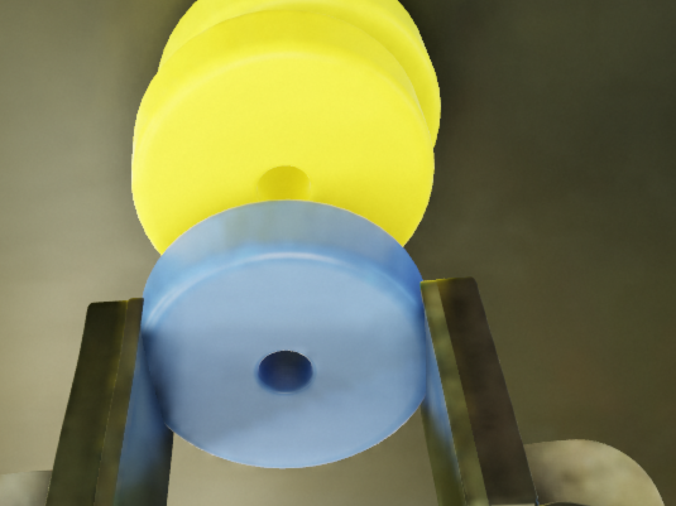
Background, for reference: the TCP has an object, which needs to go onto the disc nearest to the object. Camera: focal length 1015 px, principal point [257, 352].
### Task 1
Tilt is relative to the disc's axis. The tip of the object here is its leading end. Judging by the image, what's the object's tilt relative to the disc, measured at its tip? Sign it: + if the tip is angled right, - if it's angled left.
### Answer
3°
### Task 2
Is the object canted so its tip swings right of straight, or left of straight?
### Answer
Right
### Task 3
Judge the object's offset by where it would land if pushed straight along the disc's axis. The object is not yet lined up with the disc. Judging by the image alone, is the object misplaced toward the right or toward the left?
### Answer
Toward the left
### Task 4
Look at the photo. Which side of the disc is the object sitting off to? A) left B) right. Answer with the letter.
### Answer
A
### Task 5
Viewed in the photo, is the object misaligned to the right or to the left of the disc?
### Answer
Left
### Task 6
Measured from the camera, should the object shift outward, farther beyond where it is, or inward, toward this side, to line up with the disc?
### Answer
Inward
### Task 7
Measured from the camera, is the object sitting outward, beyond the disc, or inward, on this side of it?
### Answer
Outward
